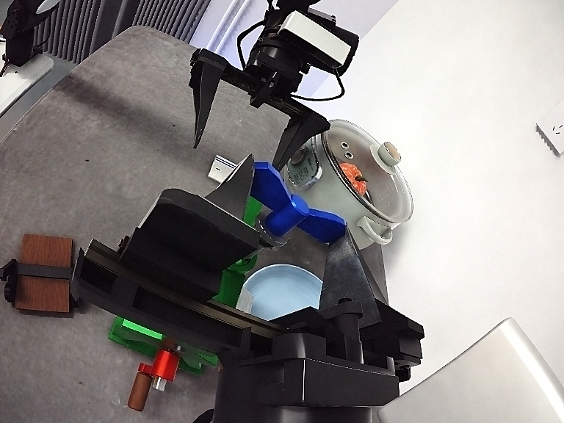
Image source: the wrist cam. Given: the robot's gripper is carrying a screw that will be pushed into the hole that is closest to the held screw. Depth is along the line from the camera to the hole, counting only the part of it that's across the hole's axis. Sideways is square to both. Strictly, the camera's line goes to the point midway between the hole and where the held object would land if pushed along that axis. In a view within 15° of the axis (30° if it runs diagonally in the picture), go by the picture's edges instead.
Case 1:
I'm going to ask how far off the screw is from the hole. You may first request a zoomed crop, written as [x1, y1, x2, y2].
[210, 190, 310, 290]
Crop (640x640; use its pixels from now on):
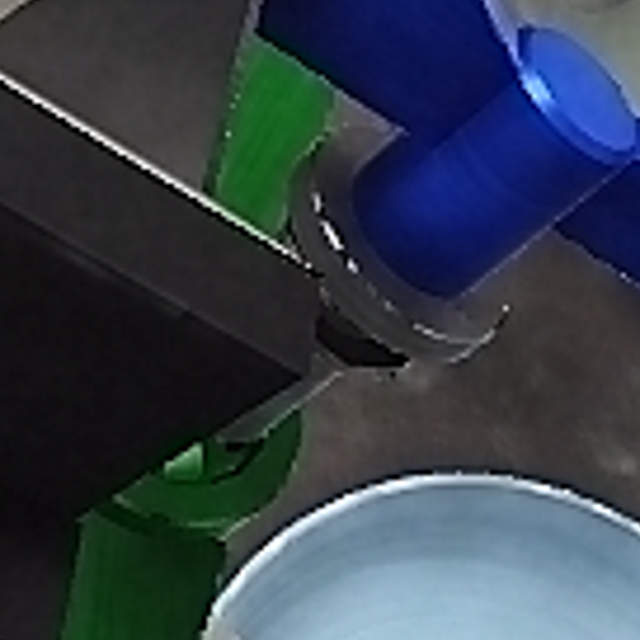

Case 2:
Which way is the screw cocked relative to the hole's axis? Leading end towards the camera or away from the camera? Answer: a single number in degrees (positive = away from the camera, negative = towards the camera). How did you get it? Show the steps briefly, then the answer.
If it were straight, the screw would be seen about 36° from end-on
It's seen about 51° from end-on
Its back end leans 51 - 36 = 15° away from the camera, so its leading end points towards the camera
=> -15

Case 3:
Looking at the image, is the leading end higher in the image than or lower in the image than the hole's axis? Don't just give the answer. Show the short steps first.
Leading end at (212, 397), hole at (177, 387)
Gap along the axis ≈ 4.1 mm
Pushed straight in, it lands at (195, 413)
Its miss has a component of 30.5 px down in the image
Scale that way ≈ 9.82 px/mm
Offset = 30.5 / 9.82 = 3.1 mm
=> Lower

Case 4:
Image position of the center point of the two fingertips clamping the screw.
(554, 41)

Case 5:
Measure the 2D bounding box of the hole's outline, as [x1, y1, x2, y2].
[86, 299, 265, 479]

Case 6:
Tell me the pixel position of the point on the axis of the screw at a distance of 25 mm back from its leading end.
(375, 262)

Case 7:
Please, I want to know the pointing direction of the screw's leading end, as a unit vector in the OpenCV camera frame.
[-0.67, 0.58, 0.46]

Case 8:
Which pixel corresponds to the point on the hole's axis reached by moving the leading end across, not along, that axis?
(195, 371)
